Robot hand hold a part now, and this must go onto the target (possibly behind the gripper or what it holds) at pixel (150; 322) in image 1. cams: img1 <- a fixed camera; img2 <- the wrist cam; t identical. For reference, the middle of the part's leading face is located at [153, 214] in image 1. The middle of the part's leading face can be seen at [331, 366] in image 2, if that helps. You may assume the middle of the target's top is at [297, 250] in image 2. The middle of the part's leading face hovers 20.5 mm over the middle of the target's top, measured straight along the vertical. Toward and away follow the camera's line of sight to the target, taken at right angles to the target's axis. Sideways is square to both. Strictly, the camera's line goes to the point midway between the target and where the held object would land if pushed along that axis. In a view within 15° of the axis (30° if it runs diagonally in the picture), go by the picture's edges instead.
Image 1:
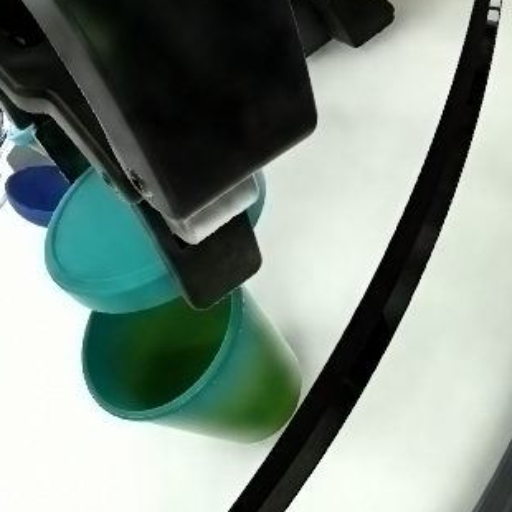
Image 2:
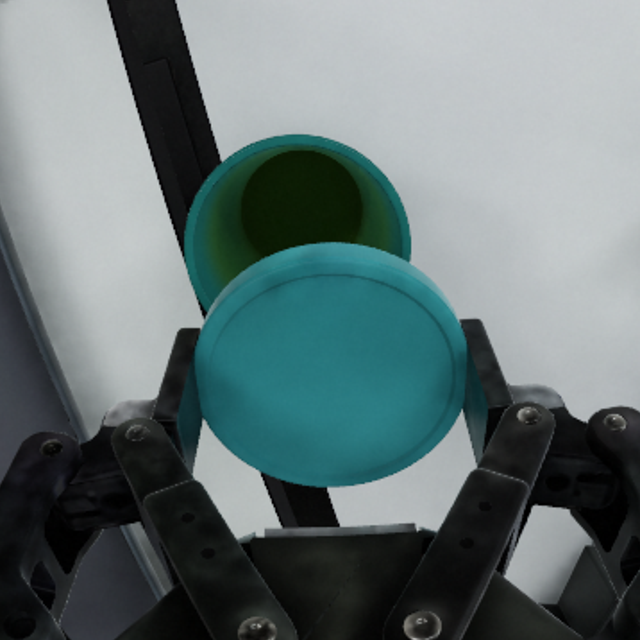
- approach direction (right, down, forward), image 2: [0.00, -0.08, 1.00]
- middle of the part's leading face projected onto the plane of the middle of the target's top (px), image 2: [329, 340]
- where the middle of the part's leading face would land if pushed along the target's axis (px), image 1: [191, 247]
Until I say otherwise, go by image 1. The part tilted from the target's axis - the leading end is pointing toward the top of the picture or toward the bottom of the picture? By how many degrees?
10 degrees down
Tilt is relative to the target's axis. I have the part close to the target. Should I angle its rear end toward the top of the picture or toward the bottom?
Bottom
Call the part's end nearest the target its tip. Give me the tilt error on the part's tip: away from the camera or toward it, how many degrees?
Away from the camera, 2°
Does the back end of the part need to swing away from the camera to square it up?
Yes
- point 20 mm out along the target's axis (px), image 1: [109, 296]
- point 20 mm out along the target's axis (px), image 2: [295, 267]
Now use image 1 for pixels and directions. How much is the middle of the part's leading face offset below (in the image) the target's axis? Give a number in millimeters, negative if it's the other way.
-28.5
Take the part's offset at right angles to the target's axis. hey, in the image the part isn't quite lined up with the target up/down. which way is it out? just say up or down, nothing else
up
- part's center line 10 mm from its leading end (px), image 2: [331, 386]
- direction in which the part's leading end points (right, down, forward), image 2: [0.01, -0.25, 0.97]
